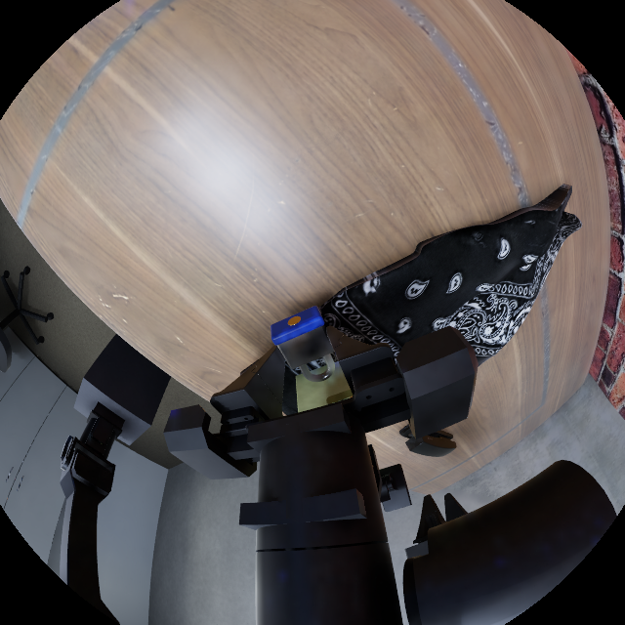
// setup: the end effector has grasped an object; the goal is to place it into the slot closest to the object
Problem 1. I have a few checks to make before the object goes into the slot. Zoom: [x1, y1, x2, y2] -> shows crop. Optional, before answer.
[230, 280, 370, 420]
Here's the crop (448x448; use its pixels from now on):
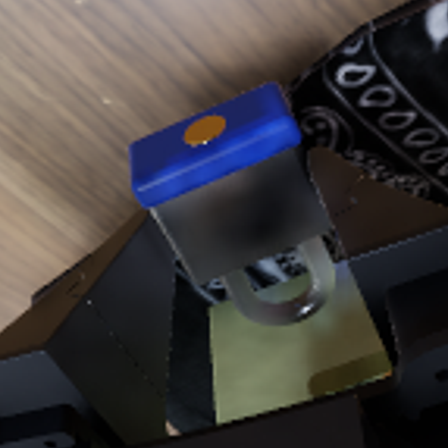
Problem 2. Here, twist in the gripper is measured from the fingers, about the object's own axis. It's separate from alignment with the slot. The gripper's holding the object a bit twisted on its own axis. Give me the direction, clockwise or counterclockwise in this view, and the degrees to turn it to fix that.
Clockwise, 8°
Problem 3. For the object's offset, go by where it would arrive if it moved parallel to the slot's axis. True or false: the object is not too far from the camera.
False
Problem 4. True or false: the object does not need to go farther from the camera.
True
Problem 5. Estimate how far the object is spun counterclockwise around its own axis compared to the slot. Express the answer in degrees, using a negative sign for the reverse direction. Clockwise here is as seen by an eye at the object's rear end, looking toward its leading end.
+6
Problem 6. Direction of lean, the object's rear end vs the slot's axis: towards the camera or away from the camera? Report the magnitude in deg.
0°
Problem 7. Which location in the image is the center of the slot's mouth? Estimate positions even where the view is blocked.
(358, 370)
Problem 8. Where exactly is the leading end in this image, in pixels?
(300, 318)
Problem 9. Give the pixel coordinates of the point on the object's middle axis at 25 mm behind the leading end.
(270, 260)
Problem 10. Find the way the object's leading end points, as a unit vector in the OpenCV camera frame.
[0.35, 0.79, 0.49]
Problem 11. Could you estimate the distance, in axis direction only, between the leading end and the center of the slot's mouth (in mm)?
18.5
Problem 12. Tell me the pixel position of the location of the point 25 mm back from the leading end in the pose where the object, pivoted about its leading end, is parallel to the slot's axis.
(269, 261)
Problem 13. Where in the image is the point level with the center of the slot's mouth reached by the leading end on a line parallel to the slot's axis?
(320, 355)
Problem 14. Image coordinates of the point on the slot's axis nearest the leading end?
(339, 333)
